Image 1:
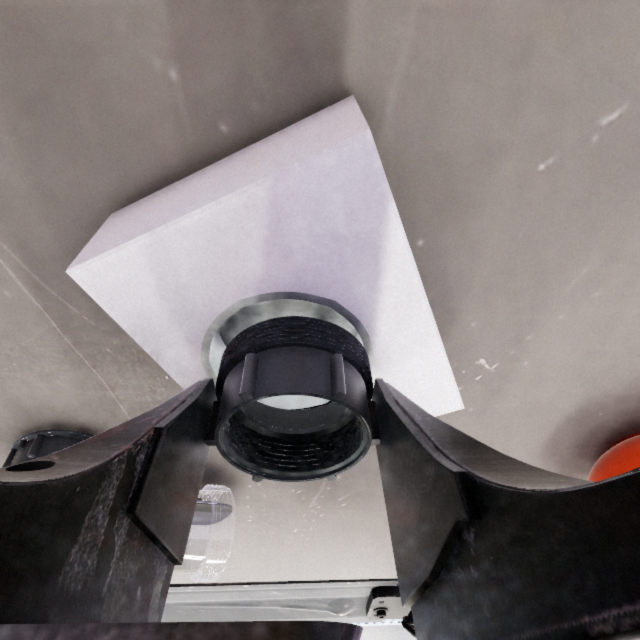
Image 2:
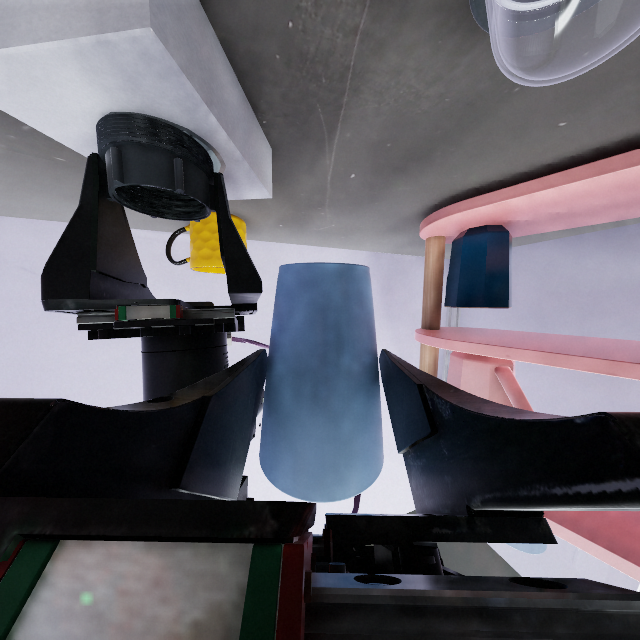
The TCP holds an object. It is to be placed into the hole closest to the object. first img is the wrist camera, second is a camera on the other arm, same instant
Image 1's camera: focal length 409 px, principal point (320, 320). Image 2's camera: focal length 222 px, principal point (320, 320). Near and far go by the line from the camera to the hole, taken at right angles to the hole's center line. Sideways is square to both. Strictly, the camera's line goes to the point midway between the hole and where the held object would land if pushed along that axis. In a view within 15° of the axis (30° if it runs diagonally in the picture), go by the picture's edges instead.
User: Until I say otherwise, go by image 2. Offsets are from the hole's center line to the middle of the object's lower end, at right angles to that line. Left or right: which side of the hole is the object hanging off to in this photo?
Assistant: left

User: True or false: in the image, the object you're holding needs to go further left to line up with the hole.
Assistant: False

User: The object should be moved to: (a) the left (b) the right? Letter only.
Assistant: b

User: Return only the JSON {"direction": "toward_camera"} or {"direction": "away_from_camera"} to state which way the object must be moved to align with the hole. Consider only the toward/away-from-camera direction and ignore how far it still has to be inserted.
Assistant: {"direction": "away_from_camera"}

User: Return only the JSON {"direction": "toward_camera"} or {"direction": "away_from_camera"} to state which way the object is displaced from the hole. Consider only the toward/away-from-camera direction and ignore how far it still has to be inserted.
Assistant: {"direction": "toward_camera"}

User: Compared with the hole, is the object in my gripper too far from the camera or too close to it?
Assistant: It's too close to the camera.
